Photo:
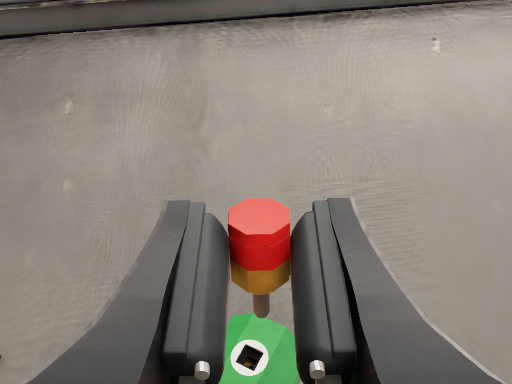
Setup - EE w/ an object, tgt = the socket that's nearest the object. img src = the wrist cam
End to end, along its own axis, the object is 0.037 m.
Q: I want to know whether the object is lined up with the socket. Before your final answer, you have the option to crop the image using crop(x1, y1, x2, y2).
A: crop(130, 174, 340, 384)
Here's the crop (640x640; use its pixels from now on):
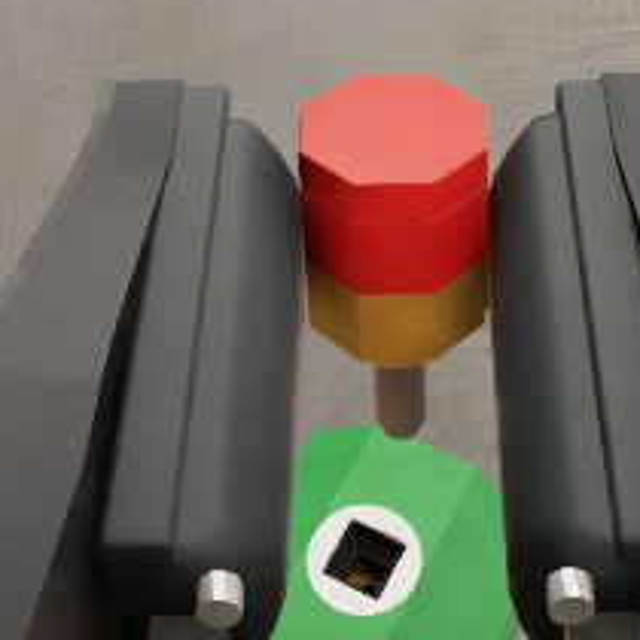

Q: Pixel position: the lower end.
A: (400, 428)

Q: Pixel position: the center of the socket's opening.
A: (364, 558)

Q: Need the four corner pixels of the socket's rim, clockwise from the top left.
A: (353, 521), (404, 546), (376, 597), (324, 571)

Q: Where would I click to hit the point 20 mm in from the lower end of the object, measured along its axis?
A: (396, 275)

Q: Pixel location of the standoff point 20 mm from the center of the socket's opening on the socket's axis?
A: (355, 473)

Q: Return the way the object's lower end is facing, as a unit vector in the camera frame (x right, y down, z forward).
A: [0.03, 0.83, 0.55]

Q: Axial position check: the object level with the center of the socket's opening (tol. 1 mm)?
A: no

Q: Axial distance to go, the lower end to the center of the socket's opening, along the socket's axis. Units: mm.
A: 30.1 mm

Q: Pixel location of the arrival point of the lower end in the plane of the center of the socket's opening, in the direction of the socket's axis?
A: (408, 562)

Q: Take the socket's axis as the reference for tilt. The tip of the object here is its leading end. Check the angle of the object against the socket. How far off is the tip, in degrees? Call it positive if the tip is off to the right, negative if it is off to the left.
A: -2°

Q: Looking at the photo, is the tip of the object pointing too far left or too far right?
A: It's pointing too far left.

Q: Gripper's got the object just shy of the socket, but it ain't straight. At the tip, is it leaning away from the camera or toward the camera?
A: Toward

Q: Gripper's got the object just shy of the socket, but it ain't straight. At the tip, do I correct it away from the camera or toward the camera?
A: Away

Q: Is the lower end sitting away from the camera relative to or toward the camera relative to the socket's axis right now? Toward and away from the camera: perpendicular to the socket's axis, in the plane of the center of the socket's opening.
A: toward

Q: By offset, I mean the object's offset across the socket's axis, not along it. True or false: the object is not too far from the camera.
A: True
